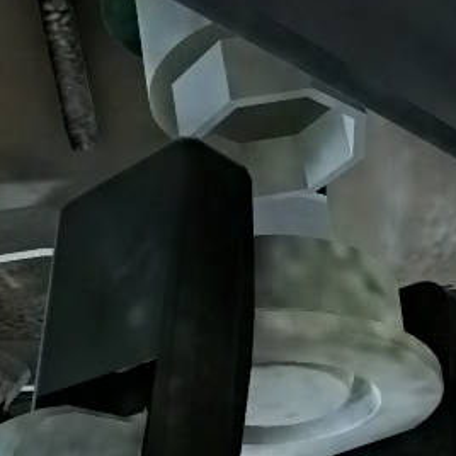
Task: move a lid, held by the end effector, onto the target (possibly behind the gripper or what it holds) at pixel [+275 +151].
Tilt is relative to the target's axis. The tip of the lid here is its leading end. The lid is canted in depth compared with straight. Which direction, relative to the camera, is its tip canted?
Away from the camera

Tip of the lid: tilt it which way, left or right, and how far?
6.6° to the left

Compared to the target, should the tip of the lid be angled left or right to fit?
Left.

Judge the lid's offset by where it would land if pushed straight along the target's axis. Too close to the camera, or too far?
Too close.

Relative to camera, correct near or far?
Far

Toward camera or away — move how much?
1 mm away from the camera.

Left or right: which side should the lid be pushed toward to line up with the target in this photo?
right
